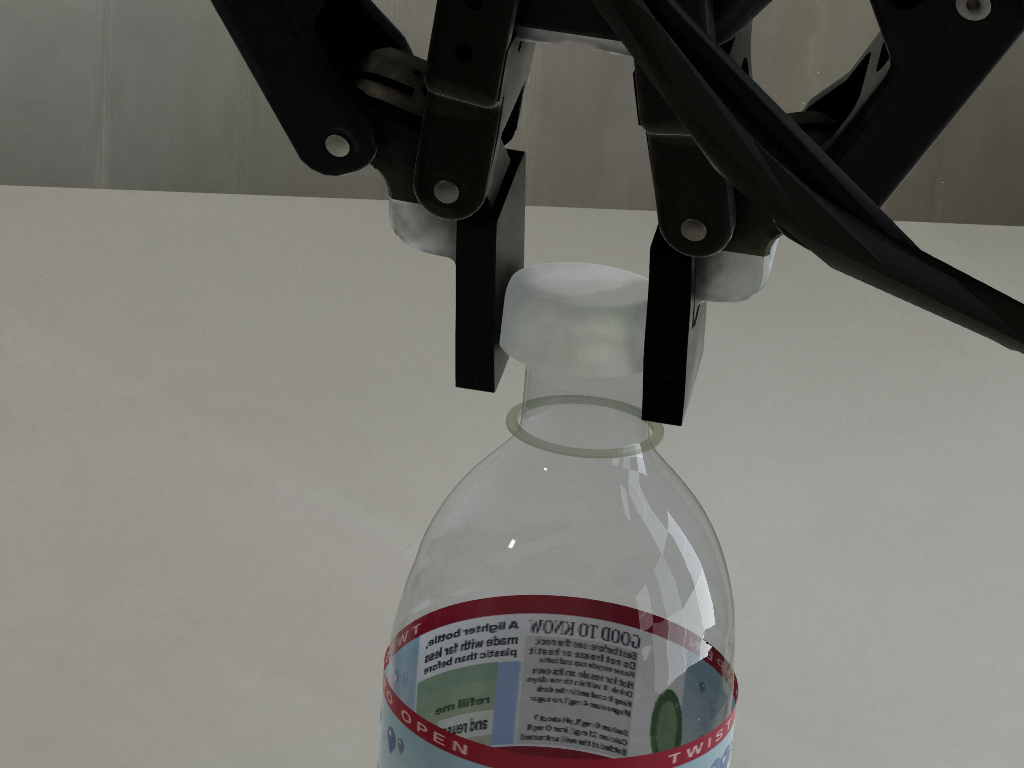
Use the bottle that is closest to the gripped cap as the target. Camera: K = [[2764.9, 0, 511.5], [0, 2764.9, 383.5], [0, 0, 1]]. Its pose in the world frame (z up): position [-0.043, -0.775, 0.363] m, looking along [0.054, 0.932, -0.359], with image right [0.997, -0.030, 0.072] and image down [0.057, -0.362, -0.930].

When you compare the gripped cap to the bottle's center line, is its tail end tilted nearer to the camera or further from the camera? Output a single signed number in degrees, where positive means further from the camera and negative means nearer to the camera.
1
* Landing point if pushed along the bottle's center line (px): (577, 373)
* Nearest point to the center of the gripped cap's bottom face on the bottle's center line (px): (592, 345)
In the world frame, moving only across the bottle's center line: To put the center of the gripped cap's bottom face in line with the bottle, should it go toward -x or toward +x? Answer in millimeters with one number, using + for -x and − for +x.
-2.3
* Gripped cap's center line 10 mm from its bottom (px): (585, 294)
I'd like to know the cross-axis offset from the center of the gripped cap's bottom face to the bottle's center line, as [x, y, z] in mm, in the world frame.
[2.3, 2.2, 0.0]
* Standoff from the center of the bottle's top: 4.6 mm
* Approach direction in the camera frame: [-0.07, 0.93, 0.36]
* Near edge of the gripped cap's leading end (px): (577, 377)
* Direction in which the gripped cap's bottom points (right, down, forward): [-0.09, 0.93, 0.35]
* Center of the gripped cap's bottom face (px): (579, 348)
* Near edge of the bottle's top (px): (587, 393)
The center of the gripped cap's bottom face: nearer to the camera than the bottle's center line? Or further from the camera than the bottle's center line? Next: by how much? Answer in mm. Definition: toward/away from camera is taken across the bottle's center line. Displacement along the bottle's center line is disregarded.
2.4 mm nearer
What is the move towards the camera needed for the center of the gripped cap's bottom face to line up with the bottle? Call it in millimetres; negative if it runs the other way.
-2.4
